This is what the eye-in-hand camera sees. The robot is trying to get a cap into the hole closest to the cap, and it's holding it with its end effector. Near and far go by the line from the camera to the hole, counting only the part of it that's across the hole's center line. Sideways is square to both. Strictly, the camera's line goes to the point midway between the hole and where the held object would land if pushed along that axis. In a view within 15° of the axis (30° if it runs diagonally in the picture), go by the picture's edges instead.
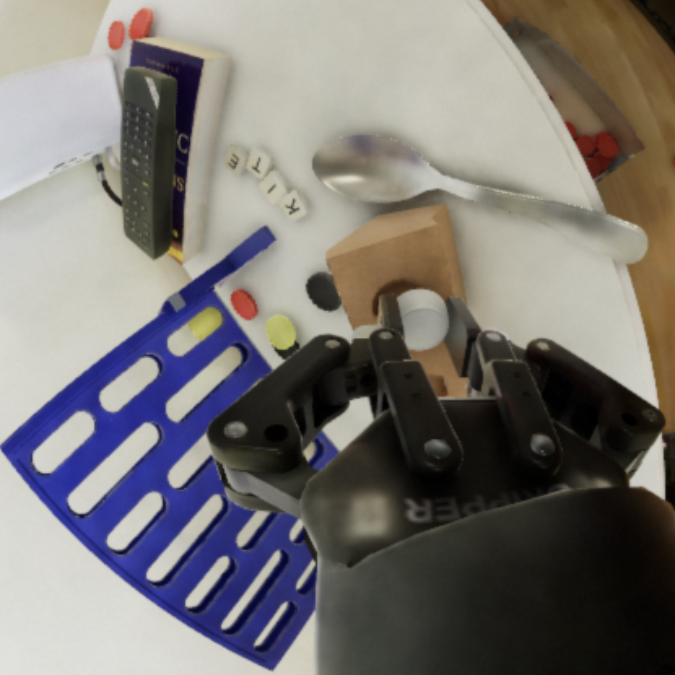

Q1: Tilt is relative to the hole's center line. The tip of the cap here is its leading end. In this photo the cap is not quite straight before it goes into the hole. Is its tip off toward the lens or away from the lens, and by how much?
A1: Toward the lens, 6.0°
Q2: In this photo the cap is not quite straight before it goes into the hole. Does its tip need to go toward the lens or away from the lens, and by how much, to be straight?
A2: Away from the lens, 6.0°
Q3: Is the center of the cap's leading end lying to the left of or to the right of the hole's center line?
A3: right
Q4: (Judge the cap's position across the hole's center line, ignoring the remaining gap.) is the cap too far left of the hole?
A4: no
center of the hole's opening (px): [401, 306]
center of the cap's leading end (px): [417, 313]
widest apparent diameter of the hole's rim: 59 px
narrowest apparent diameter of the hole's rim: 52 px
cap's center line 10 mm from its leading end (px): [420, 326]
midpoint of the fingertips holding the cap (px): [418, 314]
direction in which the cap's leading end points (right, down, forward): [-0.01, -0.60, 0.80]
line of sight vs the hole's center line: 28.0°
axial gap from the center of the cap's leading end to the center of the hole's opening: 11.6 mm
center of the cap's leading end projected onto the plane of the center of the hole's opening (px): [413, 303]
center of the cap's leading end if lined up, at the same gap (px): [405, 316]
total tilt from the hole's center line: 8.3°
